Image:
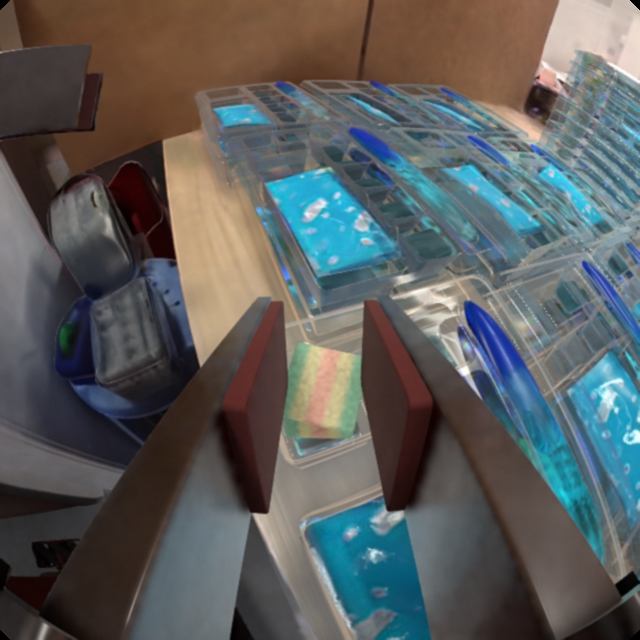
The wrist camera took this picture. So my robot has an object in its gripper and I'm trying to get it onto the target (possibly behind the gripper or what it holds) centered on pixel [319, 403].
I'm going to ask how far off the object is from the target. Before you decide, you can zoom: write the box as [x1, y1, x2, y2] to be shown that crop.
[240, 330, 400, 490]
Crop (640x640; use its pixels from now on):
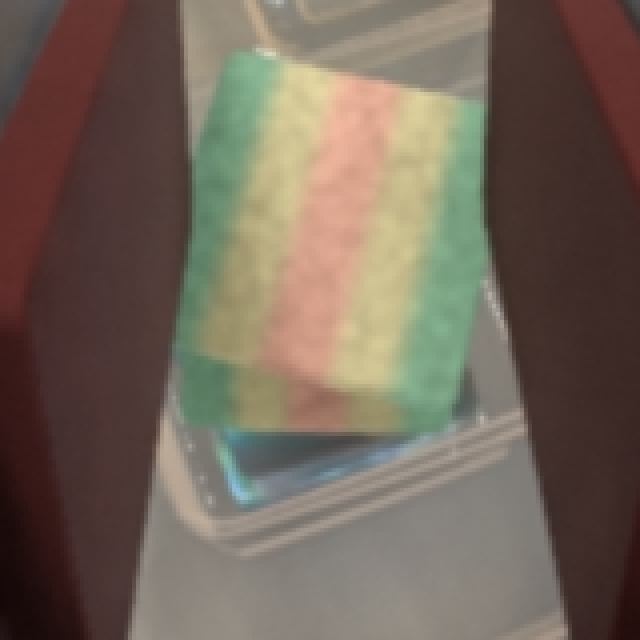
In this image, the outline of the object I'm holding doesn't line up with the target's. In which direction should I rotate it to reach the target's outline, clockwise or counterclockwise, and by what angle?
Counterclockwise, 13°.
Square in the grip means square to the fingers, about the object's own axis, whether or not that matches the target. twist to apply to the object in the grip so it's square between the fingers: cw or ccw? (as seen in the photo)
ccw
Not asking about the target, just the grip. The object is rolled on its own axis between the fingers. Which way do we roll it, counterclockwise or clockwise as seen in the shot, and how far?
Counterclockwise, 15°
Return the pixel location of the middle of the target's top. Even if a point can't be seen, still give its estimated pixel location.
[319, 293]
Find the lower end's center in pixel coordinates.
[334, 231]
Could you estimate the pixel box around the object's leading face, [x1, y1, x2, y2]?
[141, 63, 512, 417]
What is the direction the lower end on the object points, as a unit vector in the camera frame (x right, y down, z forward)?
[0.00, 0.55, 0.83]
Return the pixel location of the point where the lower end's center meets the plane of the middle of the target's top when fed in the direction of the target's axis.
[320, 296]
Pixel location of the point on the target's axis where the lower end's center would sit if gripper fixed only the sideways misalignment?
[333, 228]
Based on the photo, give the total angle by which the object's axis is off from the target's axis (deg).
4
